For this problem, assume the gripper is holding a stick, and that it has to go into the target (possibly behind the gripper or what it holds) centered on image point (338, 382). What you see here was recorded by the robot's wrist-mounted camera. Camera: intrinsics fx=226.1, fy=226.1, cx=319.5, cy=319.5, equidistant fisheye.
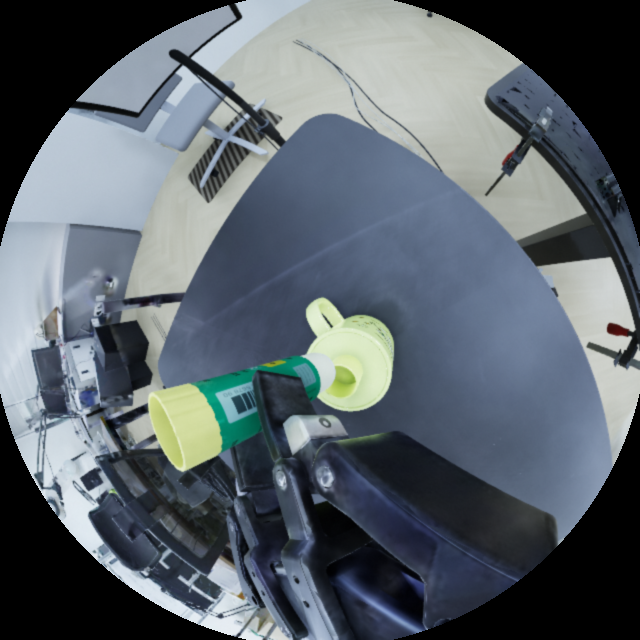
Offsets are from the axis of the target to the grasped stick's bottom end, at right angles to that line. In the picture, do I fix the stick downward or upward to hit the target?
Fix it downward in the picture.
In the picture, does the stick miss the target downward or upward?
It misses upward in the picture.
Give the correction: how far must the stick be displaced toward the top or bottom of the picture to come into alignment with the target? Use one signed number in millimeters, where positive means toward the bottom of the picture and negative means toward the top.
+17.4 mm
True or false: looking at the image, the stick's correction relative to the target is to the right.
True
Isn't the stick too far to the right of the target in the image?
No
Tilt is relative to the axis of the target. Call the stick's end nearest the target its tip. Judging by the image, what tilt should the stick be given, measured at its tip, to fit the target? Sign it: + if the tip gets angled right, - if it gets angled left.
-11°
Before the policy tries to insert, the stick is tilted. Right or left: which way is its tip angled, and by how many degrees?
Right, 11 degrees
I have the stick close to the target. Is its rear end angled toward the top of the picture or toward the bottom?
Top
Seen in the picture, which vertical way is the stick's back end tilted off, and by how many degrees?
Up, 4°
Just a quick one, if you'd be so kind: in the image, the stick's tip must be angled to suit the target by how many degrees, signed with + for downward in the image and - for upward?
-4°
